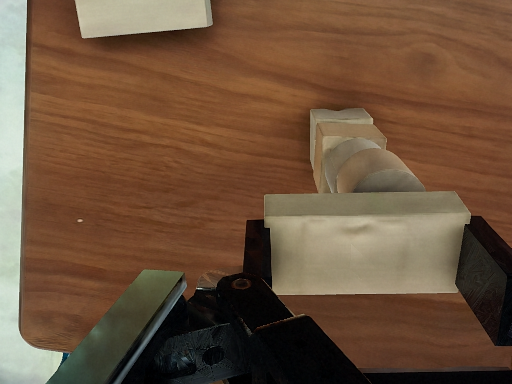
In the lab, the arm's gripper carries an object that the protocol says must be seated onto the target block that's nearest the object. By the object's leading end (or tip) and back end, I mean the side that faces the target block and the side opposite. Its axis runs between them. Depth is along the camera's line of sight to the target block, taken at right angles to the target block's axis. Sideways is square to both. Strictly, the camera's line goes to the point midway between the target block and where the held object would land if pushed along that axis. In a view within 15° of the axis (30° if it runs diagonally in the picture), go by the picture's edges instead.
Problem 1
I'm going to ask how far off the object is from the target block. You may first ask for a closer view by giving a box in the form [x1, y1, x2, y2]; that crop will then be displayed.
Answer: [190, 50, 490, 350]
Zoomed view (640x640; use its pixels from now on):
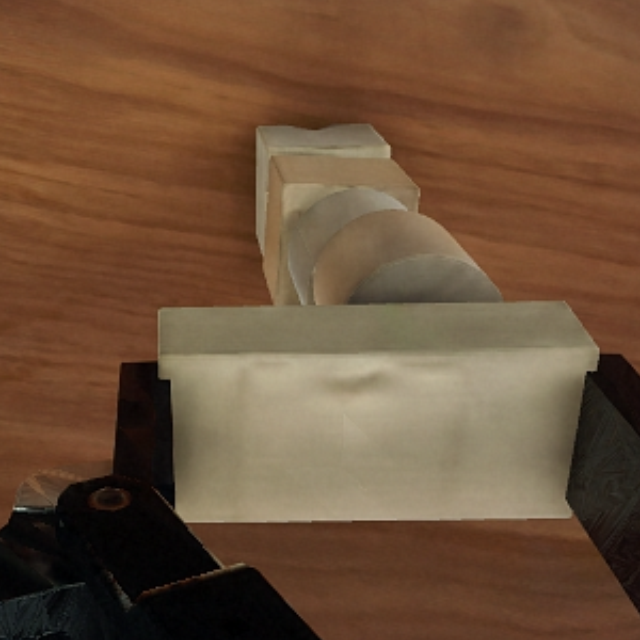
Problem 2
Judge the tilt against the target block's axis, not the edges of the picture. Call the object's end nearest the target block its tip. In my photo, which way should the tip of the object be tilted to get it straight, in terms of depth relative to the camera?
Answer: Away from the camera
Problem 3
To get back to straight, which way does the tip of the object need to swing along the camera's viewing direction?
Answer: Away from the camera
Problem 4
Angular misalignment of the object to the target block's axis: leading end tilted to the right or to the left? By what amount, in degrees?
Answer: Right, 3.6°
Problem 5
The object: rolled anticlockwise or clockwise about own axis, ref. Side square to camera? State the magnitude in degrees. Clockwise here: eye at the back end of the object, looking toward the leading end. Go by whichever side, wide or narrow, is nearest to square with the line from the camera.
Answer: Clockwise, 17.5°
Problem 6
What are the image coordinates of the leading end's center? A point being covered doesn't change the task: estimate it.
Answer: (355, 386)
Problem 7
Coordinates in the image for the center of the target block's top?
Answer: (422, 339)
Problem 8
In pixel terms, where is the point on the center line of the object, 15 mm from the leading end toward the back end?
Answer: (372, 439)
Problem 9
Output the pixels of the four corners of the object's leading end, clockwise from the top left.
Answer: (157, 305), (566, 298), (542, 461), (161, 466)
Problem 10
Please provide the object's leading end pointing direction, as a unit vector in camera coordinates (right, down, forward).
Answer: [0.02, -0.44, 0.90]
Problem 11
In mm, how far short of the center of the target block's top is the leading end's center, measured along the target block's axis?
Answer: 14.1 mm
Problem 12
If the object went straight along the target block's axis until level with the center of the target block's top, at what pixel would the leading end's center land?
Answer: (341, 352)
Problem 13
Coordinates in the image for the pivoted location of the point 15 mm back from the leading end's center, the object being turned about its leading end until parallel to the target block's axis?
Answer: (373, 428)
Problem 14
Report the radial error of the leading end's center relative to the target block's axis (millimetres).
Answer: 13.4 mm
